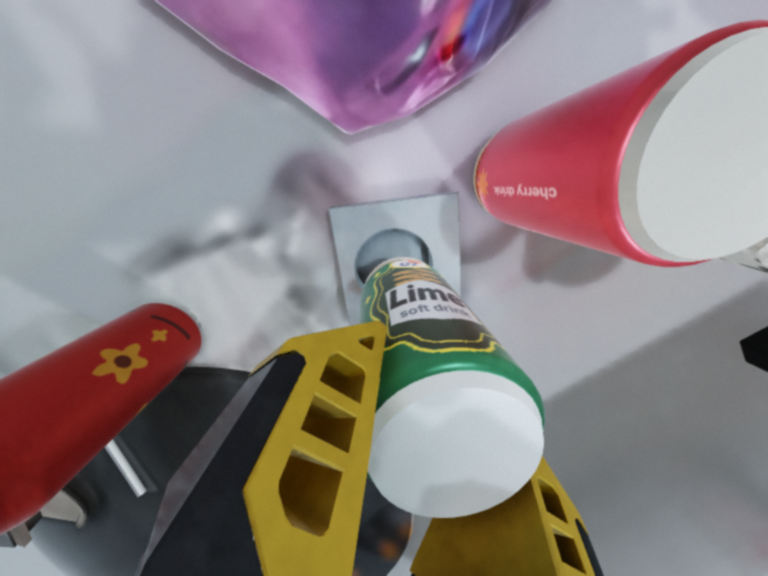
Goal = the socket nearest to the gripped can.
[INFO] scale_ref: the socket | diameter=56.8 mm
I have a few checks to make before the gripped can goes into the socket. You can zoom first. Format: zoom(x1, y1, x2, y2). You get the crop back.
zoom(230, 196, 610, 576)
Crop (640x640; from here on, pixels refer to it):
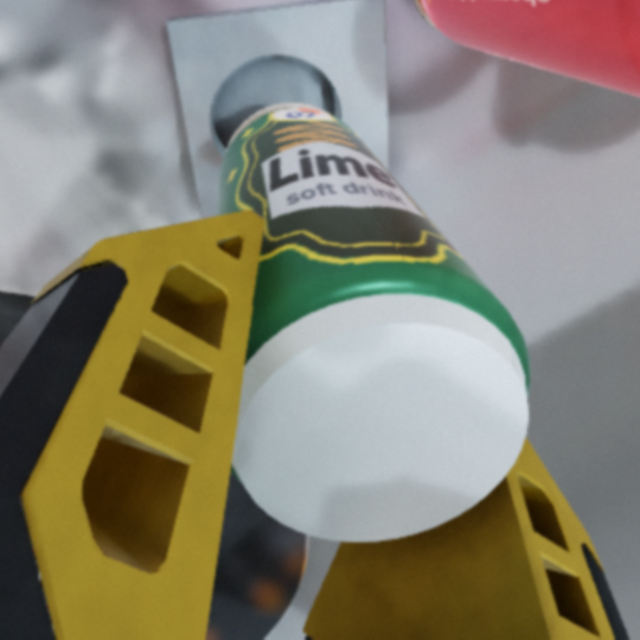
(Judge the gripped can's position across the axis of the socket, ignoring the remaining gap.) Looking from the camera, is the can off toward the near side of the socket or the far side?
Far side
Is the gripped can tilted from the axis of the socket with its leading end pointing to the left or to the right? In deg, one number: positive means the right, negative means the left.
-1
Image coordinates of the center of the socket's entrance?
x=276, y=121
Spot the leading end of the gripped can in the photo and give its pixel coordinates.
x=290, y=166
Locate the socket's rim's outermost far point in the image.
x=292, y=179
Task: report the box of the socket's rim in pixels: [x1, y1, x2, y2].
[209, 54, 341, 182]
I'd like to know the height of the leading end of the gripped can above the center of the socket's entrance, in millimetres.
19.1 mm
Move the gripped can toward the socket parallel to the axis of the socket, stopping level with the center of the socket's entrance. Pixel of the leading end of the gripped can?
x=285, y=150
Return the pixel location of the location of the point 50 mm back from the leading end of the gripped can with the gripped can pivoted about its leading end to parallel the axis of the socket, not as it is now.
x=307, y=228
